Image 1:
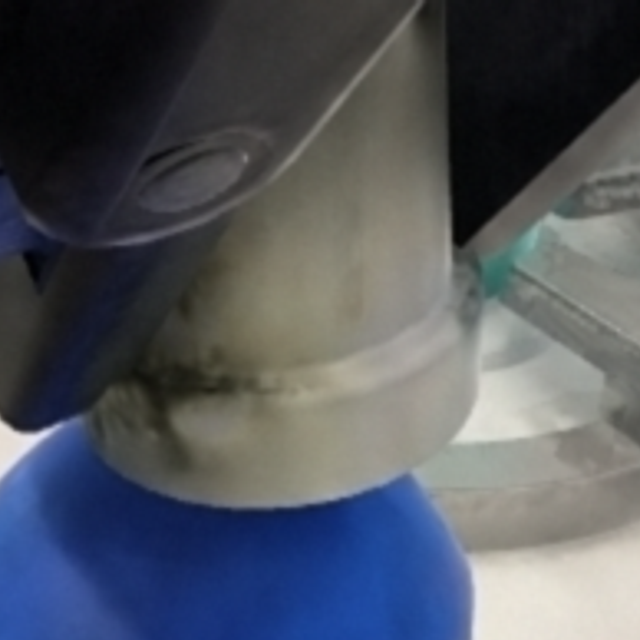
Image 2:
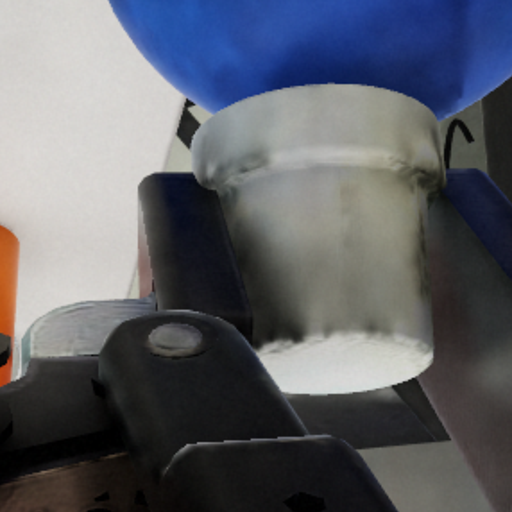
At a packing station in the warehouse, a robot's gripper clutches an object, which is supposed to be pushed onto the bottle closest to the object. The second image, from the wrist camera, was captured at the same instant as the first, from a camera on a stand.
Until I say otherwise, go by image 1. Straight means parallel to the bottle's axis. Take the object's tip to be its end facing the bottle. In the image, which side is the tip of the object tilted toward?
Right

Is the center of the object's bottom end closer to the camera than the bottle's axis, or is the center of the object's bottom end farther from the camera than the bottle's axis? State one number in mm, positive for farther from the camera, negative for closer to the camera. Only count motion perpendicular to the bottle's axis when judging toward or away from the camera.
1

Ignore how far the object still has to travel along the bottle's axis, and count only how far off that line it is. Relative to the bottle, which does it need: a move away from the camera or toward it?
toward

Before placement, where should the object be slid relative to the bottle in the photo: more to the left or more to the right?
It should be slid more to the left.

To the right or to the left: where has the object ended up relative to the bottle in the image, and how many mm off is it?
To the right, 6 mm

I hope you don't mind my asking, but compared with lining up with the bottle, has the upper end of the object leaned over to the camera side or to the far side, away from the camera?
Far side
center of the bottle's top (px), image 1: [174, 464]
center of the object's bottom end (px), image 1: [276, 393]
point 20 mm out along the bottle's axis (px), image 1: [176, 167]
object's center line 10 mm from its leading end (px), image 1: [269, 242]
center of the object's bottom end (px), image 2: [313, 138]
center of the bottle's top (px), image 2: [366, 113]
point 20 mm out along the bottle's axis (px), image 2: [375, 284]
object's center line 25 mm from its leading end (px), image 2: [332, 369]
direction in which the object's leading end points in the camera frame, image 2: [0.01, -0.91, 0.40]
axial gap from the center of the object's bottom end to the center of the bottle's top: 5 mm
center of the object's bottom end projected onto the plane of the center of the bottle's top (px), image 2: [312, 100]
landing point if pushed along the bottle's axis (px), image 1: [272, 456]
